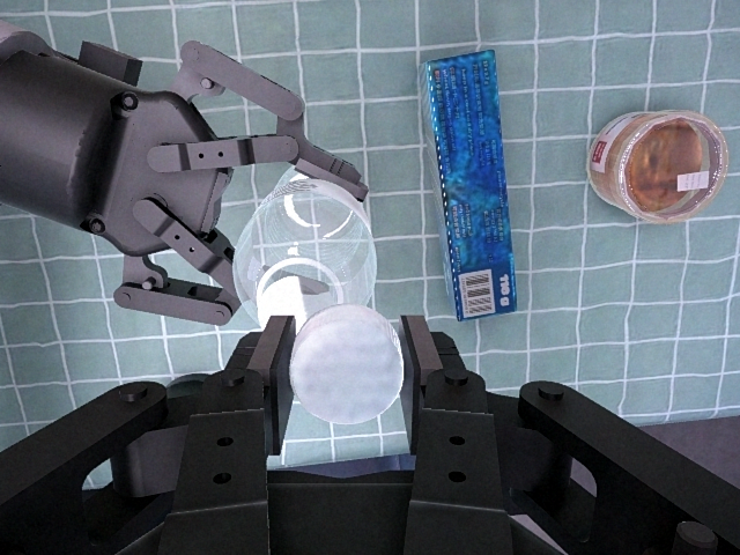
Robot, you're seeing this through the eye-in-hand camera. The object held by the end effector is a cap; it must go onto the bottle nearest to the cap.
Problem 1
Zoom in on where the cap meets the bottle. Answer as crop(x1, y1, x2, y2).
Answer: crop(190, 180, 480, 470)
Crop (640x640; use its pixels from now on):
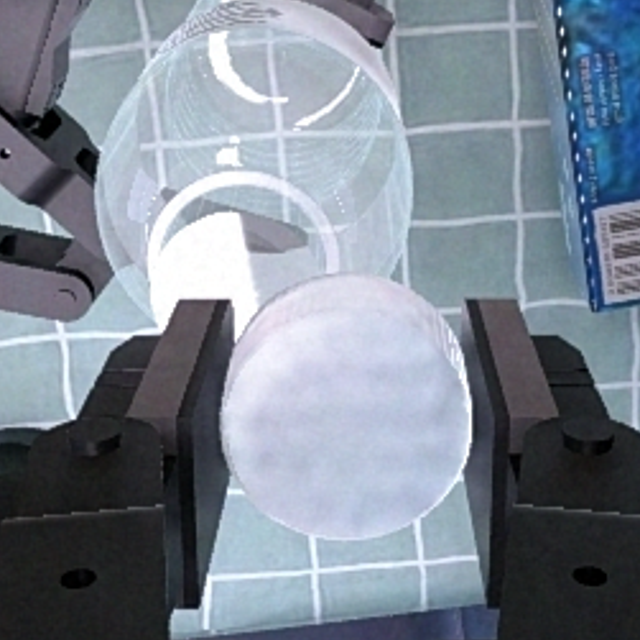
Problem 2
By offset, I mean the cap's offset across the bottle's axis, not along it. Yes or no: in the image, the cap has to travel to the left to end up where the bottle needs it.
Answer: Yes
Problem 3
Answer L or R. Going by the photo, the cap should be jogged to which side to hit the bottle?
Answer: L
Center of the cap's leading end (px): (347, 383)
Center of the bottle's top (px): (237, 294)
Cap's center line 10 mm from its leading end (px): (346, 418)
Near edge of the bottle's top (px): (244, 211)
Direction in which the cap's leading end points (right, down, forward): [-0.04, -0.29, 0.96]
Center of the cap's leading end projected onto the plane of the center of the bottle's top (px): (345, 297)
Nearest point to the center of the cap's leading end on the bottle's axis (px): (219, 380)
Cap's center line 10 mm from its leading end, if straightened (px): (347, 419)
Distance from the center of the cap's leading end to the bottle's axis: 16.2 mm
